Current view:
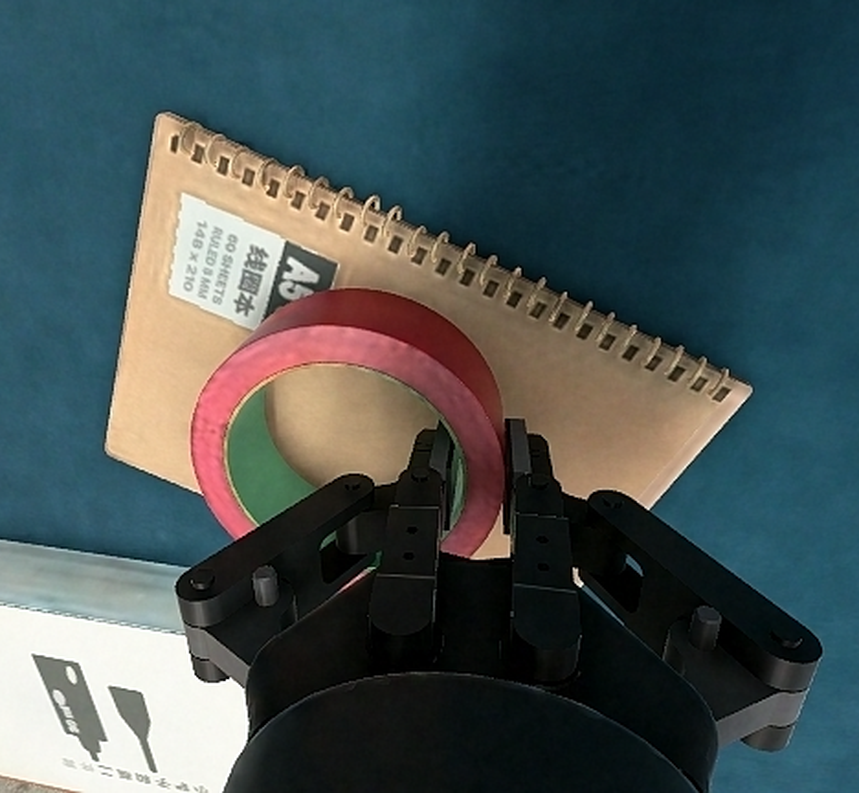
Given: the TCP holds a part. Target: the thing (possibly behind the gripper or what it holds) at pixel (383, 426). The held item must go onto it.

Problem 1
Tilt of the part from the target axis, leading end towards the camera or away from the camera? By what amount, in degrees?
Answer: Away, 3°

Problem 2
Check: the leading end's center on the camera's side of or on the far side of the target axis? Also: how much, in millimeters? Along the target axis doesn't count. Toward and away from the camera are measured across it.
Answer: Camera's side, 2 mm

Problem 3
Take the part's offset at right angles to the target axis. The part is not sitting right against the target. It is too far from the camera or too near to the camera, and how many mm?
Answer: Too near to the camera, by 2 mm.

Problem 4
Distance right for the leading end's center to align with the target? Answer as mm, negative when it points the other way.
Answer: 8

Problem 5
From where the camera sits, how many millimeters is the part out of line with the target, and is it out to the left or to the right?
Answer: 8 mm, to the left

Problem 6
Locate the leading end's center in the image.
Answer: (363, 421)

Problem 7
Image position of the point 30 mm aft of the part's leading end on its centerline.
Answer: (346, 466)

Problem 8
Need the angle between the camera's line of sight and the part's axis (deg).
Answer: 32°

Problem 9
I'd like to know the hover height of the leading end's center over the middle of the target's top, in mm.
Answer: 4 mm

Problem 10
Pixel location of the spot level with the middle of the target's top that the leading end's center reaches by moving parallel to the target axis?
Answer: (365, 415)

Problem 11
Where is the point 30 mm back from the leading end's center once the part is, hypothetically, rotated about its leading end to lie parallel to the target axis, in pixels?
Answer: (345, 469)

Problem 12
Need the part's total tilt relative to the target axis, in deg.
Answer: 3°
